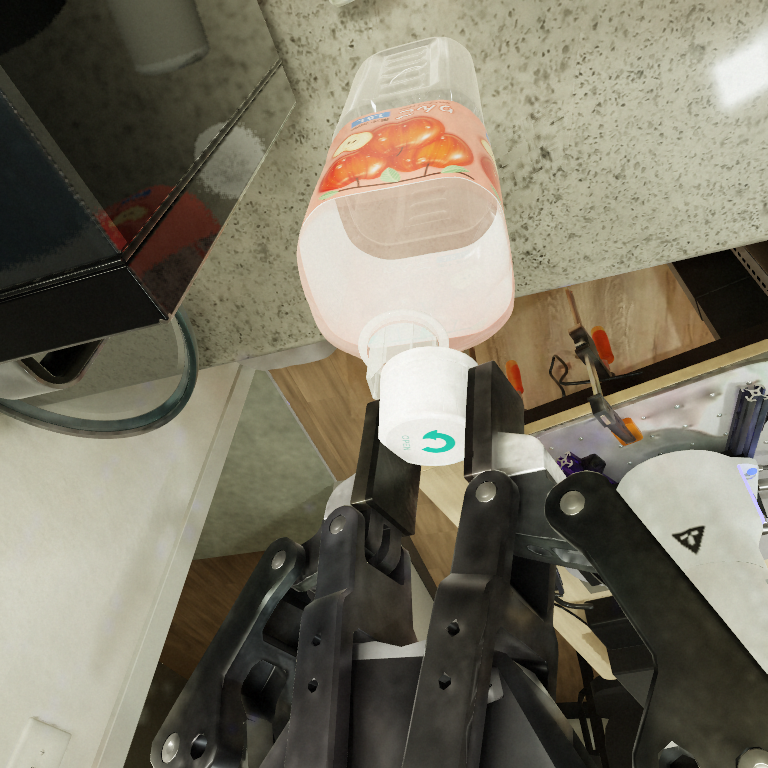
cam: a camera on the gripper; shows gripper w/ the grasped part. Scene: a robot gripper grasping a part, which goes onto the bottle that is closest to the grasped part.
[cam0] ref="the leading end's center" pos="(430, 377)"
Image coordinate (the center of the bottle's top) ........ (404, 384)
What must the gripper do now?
Swing the part's back end 10 degrees toward the viewer, pivoting on its leading end. Move the part 8.4 mm to the left and 10.7 mm away from the viewer. Then slide it straight on.
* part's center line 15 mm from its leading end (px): (430, 419)
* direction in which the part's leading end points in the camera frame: [0.06, -0.80, 0.59]
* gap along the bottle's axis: 8.1 mm
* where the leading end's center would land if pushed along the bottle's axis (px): (430, 360)
